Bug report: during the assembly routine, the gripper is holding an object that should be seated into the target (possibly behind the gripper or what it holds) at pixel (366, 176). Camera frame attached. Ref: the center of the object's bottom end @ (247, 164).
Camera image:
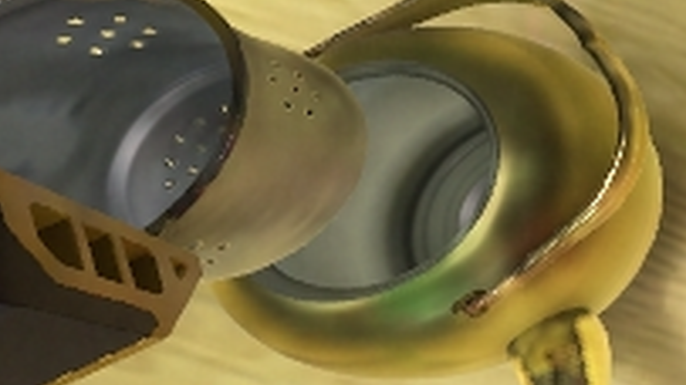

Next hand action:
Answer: Move the object 4.1 mm toward the top of the picture and 4.5 mm toward the viewer. Then guide it straight in.
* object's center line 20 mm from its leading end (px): (165, 147)
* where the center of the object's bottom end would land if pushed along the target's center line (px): (345, 185)
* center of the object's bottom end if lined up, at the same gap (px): (271, 154)
